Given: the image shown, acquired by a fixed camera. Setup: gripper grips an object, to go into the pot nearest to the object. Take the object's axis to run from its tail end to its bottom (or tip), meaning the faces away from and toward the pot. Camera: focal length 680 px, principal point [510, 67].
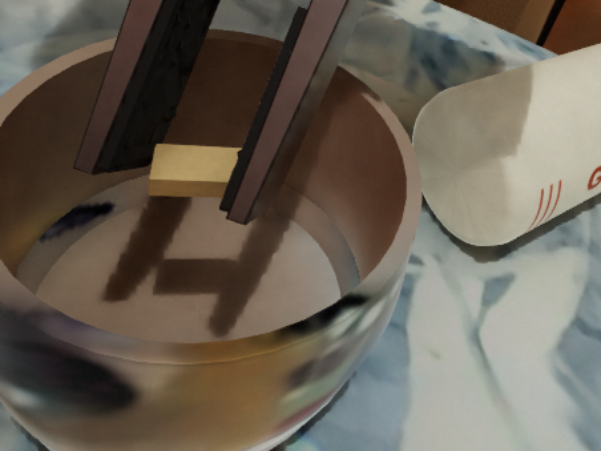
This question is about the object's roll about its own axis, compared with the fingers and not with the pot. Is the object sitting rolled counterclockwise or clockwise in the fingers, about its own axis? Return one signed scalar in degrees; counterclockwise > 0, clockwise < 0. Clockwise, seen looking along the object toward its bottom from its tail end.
22

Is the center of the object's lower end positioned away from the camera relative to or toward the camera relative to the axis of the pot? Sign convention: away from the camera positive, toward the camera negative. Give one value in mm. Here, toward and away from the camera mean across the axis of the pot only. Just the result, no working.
-6.5

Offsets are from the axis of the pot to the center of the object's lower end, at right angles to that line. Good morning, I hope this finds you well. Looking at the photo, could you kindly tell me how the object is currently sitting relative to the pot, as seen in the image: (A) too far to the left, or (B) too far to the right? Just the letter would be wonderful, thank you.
A

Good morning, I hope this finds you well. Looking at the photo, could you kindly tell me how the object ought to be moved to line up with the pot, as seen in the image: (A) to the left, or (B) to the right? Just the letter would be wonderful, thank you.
B

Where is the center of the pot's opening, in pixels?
[219, 161]

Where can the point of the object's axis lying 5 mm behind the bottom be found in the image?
[201, 165]

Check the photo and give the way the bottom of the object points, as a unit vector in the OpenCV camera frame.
[-0.34, 0.74, 0.58]

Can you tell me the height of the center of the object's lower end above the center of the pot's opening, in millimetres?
0.7 mm

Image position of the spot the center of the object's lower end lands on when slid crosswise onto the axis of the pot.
[220, 159]
